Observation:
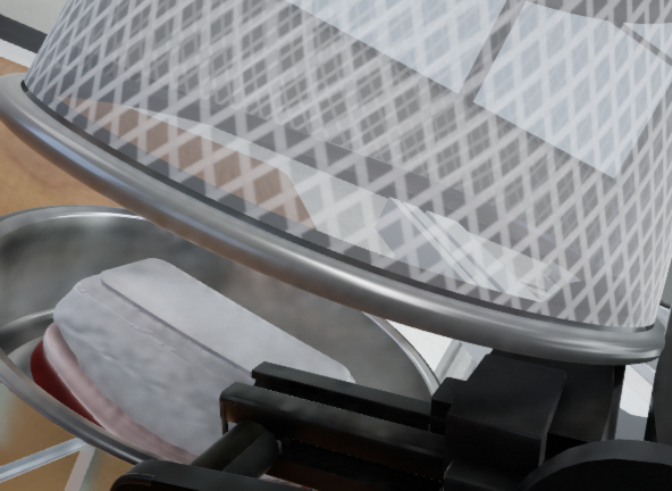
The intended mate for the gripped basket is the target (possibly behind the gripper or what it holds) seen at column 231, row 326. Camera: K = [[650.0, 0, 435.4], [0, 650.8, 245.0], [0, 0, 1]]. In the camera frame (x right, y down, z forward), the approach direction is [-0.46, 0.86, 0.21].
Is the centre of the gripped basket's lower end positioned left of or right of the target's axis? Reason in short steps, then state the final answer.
Bottom at (361, 214), target at (231, 326)
Gap along the axis ≈ 32.1 mm
Pushed straight on, it lands at (286, 362)
Its miss has a component of 65.6 px right
Scale that way ≈ 5.32 px/mm
Offset = 65.6 / 5.32 = 12.3 mm
Answer: Right
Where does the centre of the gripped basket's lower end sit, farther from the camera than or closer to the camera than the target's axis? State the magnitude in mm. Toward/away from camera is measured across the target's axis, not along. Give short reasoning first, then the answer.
Bottom at (361, 214), target at (231, 326)
Gap along the axis ≈ 32.1 mm
Pushed straight on, it lands at (286, 362)
Its miss has a component of 11.4 px closer to the camera
Scale that way ≈ 2.43 px/mm
Offset = 11.4 / 2.43 = 4.7 mm
Answer: Closer, 4.7 mm
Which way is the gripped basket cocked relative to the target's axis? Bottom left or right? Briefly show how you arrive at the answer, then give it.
Bottom at (361, 214)
30 mm back along its center line: (422, 53)
If it were straight, that would be at (439, 60)
The difference has a component of 17.4 px left
At about 5.95 px/mm, that's 17.4 / 5.95 = 2.9 mm
Its back end leans asin(2.9 / 30) = 6° that way, so its bottom points right
Answer: Right
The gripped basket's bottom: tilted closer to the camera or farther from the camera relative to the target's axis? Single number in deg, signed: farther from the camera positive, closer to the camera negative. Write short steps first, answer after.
If it were straight, the gripped basket would be seen about 77° from end-on
It's seen about 80° from end-on
Its back end leans 80 - 77 = 3° farther from the camera, so its bottom points closer to the camera
Answer: -3
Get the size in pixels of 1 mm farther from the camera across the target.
2.4
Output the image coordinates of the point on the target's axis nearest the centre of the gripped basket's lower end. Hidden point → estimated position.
(301, 179)
